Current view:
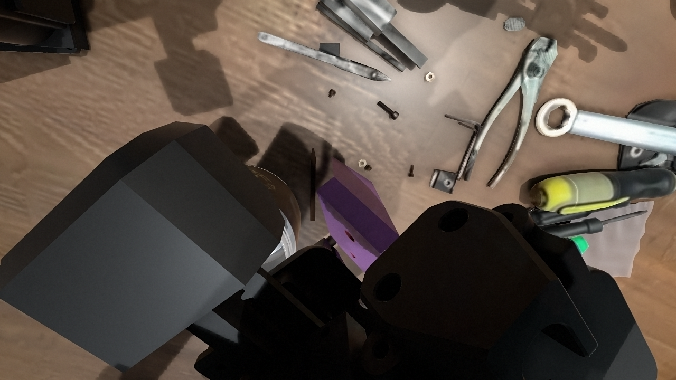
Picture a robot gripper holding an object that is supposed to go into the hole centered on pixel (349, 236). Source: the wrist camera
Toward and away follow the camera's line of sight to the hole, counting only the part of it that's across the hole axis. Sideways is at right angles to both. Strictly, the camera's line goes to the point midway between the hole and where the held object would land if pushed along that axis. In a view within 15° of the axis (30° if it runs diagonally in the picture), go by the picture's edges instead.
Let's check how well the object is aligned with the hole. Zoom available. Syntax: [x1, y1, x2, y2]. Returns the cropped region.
[280, 170, 380, 270]
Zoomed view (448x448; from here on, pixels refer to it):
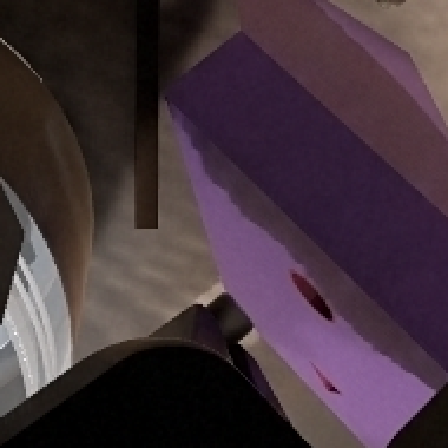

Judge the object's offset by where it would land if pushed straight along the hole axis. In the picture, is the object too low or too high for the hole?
It's too high in the picture.

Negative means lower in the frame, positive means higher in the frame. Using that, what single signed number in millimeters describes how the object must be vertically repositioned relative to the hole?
-5.5 mm

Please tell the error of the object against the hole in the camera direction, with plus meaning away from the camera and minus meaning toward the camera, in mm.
-15.7 mm

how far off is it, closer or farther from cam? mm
closer, 15.7 mm

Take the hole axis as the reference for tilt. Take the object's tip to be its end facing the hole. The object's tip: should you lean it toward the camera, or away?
away

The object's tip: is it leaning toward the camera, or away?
toward

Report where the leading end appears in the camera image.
[241, 308]

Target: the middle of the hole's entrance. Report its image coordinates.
[312, 296]

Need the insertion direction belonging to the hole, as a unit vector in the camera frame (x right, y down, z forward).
[0.75, -0.60, 0.28]

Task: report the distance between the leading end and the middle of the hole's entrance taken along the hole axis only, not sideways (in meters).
0.0123

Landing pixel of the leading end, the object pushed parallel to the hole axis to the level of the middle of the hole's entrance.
[306, 252]

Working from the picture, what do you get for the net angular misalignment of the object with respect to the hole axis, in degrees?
12
